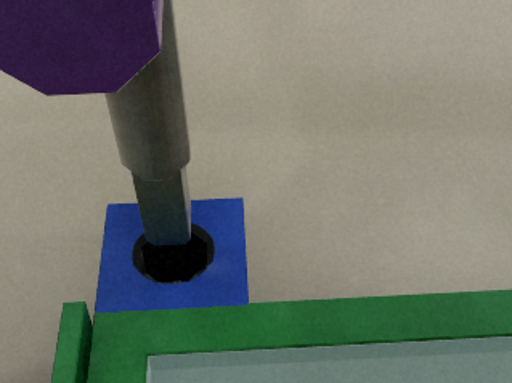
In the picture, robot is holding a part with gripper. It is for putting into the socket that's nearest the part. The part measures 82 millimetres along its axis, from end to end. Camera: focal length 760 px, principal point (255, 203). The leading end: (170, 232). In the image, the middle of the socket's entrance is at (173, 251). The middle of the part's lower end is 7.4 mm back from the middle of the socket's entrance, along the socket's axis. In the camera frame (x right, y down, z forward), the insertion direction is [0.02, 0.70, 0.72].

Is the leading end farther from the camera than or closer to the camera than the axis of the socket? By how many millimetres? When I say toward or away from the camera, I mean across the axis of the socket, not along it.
closer, 1.7 mm
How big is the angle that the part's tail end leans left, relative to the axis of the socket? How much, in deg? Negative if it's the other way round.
1
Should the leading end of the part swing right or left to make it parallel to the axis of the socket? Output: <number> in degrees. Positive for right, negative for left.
-1
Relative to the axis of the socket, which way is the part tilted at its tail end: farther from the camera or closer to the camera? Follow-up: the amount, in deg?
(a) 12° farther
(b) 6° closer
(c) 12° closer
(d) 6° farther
b
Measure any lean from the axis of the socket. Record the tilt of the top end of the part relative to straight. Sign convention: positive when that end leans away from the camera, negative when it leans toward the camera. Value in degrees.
-6°
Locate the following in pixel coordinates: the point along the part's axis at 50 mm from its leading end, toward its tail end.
(130, 9)
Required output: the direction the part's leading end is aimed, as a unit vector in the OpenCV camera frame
[0.02, 0.62, 0.78]
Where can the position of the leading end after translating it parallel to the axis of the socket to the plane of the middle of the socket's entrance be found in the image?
(174, 257)
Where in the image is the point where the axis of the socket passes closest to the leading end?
(169, 225)
